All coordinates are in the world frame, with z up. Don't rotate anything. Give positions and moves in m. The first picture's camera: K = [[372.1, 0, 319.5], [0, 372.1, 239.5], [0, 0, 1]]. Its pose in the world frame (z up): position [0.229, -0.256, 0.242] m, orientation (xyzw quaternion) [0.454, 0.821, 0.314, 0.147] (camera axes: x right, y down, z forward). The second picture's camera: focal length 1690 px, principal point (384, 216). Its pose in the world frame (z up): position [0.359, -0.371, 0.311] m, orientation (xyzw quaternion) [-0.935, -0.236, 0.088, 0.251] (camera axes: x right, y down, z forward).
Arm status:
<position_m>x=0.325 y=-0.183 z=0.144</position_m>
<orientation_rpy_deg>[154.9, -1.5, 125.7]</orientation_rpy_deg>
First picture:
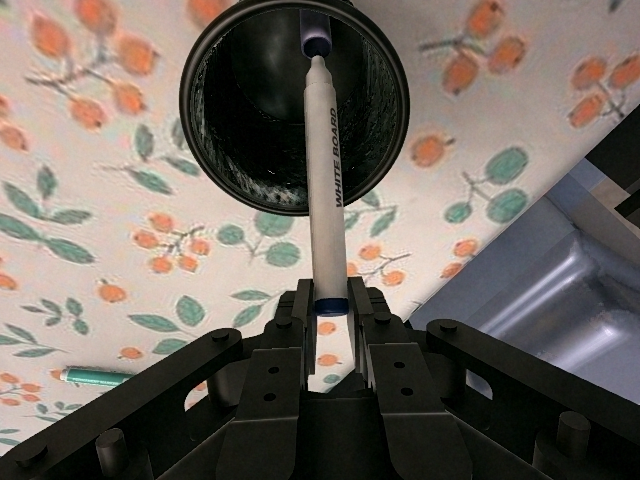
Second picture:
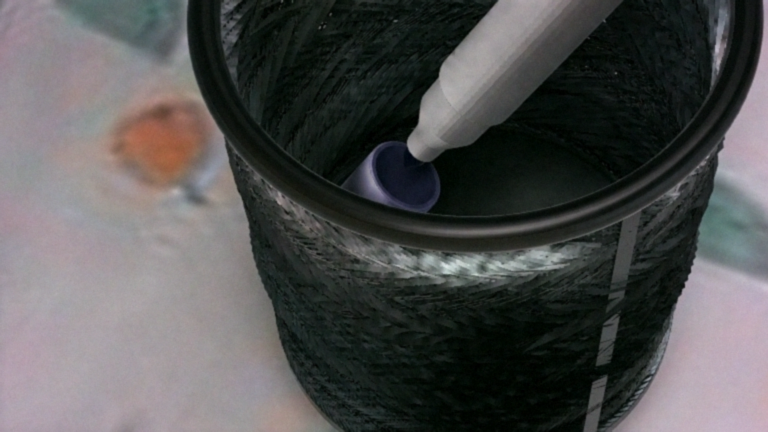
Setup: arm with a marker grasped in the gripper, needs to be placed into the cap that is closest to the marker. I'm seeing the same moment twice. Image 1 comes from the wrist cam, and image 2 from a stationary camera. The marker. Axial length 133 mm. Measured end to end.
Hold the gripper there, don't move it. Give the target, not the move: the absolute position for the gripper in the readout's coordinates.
x=0.325 y=-0.183 z=0.144
